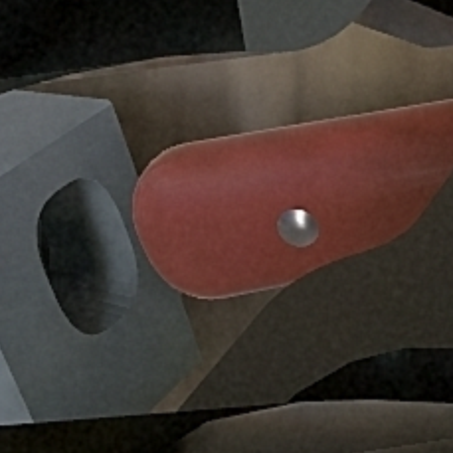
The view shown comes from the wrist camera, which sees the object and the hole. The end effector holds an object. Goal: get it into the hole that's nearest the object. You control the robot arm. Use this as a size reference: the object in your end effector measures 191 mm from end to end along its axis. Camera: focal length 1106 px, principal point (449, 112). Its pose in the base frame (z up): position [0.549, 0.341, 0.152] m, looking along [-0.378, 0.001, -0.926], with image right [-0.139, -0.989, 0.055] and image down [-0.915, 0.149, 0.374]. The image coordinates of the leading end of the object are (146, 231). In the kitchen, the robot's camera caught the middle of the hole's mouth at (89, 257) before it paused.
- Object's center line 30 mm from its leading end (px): (412, 184)

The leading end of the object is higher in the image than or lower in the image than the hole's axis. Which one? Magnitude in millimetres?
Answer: Higher, 3.9 mm

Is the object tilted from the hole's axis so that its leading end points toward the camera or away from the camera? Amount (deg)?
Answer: Toward, 14°

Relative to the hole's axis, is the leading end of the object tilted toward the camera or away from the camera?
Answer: Toward

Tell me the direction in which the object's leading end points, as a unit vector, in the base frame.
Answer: [-0.12, 0.98, -0.18]

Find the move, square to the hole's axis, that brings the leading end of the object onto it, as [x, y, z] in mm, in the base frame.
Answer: [-2.7, 1.5, 2.3]

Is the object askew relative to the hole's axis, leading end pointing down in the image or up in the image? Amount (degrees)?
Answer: Down, 19°

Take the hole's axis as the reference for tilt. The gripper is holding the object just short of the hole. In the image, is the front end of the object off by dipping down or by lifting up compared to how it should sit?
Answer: down
